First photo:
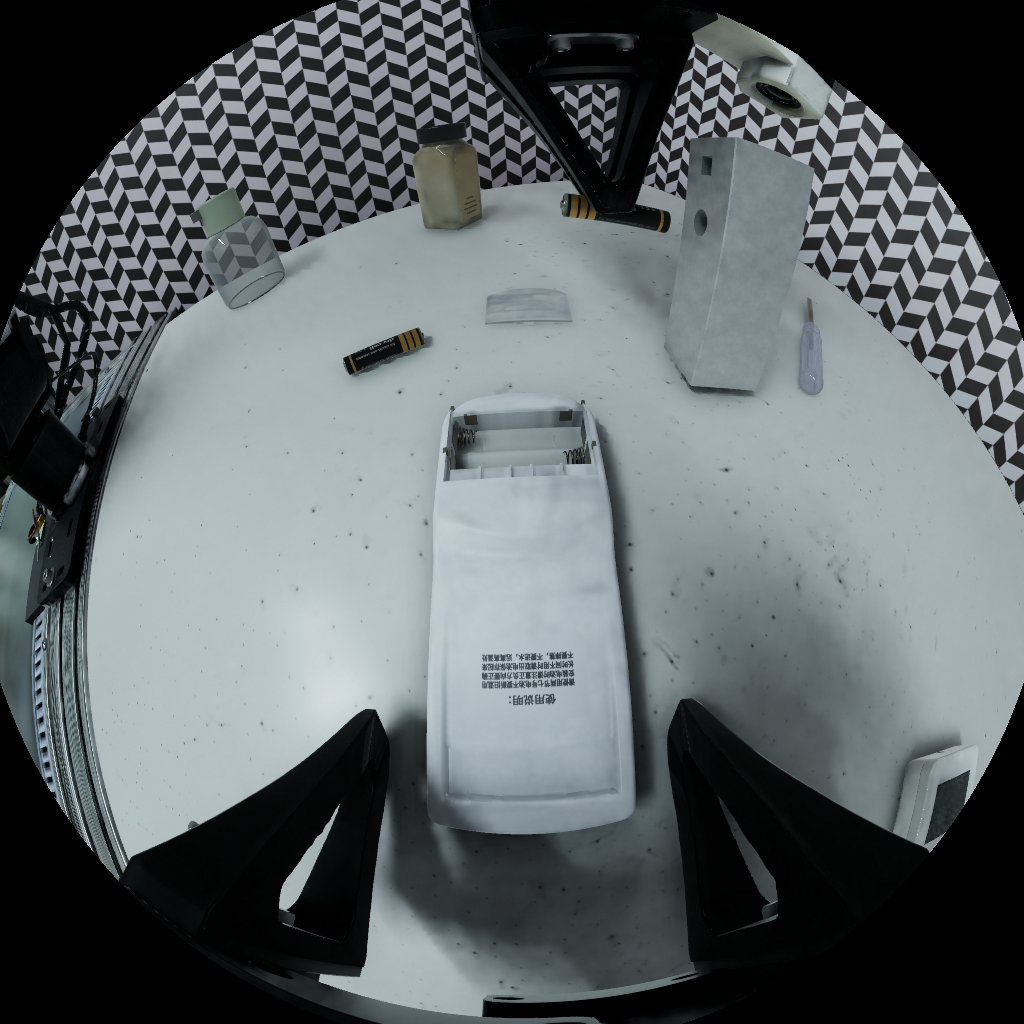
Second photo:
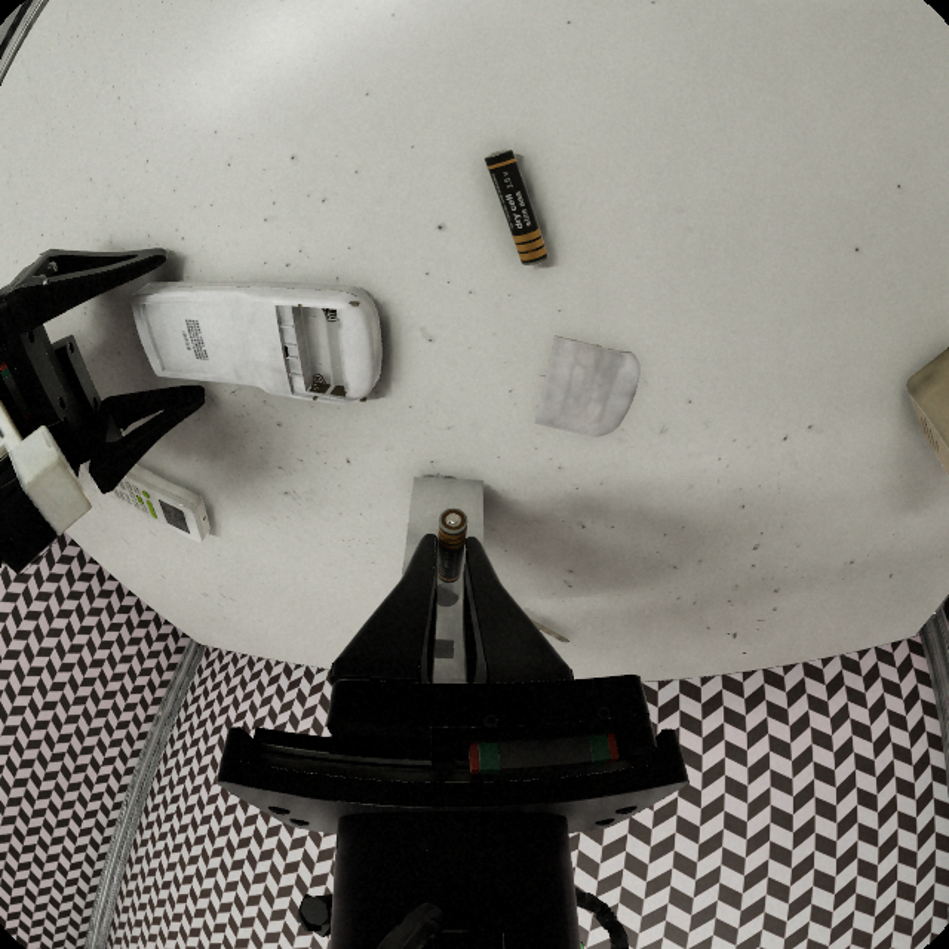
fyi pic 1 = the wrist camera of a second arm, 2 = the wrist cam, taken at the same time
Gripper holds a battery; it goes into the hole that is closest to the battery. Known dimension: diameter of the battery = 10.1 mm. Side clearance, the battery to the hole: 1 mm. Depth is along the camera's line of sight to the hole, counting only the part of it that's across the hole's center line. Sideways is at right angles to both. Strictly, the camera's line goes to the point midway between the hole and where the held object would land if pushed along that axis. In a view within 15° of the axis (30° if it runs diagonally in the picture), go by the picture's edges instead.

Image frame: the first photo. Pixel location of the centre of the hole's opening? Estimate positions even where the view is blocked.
(700, 222)
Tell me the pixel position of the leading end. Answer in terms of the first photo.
(667, 222)
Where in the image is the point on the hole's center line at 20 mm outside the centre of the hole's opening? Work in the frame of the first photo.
(655, 215)
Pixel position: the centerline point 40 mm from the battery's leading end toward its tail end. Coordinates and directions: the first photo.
(570, 205)
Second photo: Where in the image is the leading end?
(448, 573)
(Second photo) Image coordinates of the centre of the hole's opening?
(445, 594)
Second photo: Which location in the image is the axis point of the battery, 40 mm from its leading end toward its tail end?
(453, 523)
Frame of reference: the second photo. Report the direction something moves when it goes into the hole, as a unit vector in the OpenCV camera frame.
[-0.07, 0.69, 0.72]
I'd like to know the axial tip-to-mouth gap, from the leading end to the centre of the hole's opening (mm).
14.1 mm
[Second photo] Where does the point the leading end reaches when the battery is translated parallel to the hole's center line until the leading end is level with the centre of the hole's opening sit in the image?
(448, 589)
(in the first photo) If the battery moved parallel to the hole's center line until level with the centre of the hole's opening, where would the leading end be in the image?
(698, 228)
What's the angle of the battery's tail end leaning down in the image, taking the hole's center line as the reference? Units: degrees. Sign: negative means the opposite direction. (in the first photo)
-5.1
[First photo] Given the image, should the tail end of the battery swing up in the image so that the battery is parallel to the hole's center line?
no
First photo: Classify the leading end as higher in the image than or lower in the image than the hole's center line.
lower
